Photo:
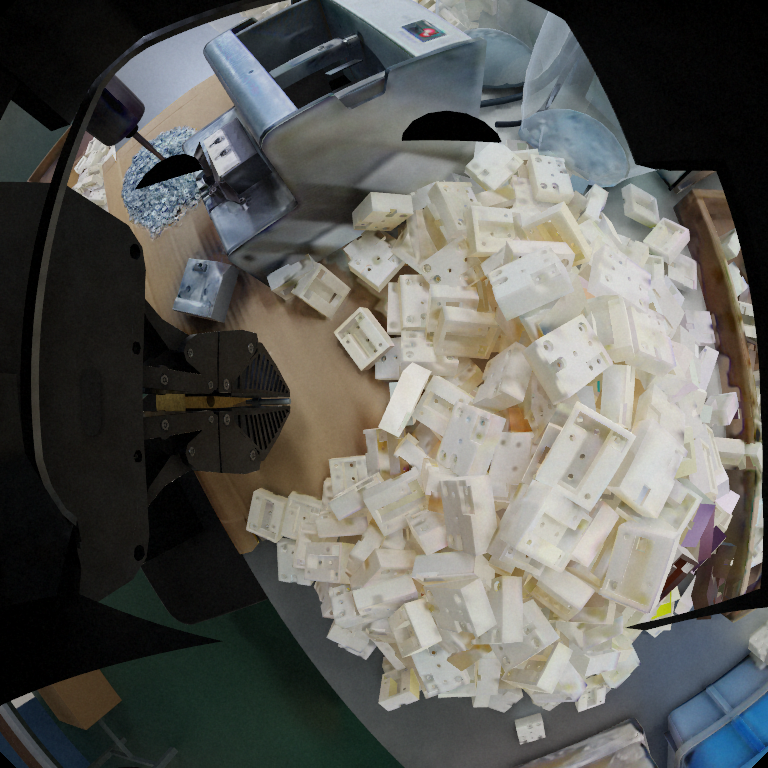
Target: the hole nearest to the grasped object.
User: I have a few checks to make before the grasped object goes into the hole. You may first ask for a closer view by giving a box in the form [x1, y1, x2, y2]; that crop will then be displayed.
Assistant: [170, 330, 290, 450]
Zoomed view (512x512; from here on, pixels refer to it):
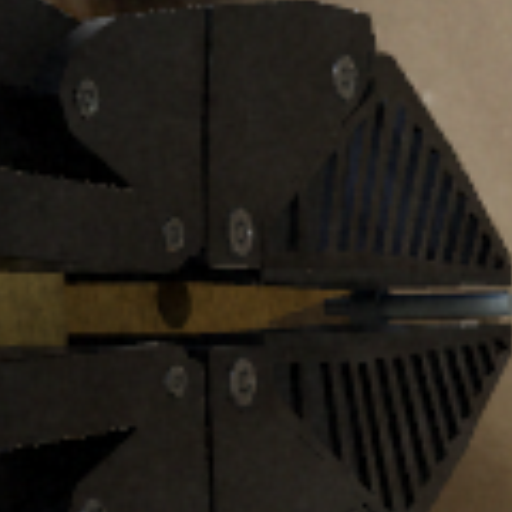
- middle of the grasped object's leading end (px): [327, 306]
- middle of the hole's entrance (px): [173, 299]
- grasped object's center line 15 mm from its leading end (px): [423, 306]
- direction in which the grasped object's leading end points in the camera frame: [-0.99, 0.02, 0.13]
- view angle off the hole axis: 55°
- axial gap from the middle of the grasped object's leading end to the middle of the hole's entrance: 27.3 mm
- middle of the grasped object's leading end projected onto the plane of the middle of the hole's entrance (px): [170, 327]
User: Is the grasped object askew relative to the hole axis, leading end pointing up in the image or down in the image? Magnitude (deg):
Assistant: 6° up
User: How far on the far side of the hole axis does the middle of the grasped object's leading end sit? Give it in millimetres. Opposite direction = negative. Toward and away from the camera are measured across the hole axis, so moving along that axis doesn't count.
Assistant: -1.9
